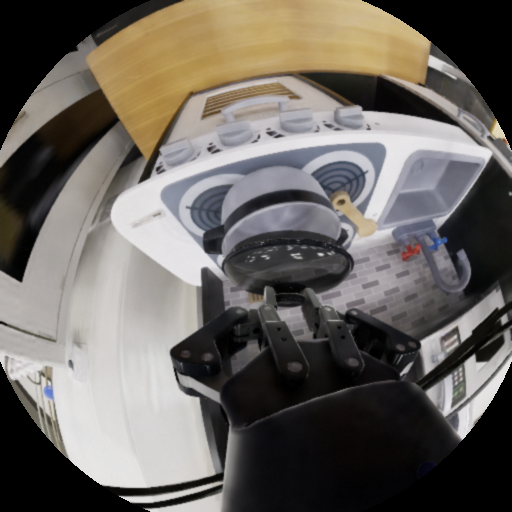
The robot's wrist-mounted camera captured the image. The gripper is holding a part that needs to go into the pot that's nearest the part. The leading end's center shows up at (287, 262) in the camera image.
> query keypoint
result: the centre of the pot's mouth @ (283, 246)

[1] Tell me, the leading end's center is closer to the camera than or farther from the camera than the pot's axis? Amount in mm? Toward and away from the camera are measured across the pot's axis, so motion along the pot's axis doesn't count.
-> Closer, 7 mm
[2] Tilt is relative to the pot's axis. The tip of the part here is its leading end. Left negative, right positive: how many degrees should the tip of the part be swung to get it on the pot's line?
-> -11.4°
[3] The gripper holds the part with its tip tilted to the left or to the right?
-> The tip is tilted to the right.
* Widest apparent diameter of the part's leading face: 118 px
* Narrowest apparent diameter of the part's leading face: 52 px
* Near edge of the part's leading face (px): (279, 230)
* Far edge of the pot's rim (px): (289, 267)
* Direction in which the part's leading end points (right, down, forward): [0.05, -0.90, 0.44]
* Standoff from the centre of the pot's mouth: 22 mm
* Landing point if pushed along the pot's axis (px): (282, 243)
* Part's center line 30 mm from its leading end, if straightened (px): (294, 293)
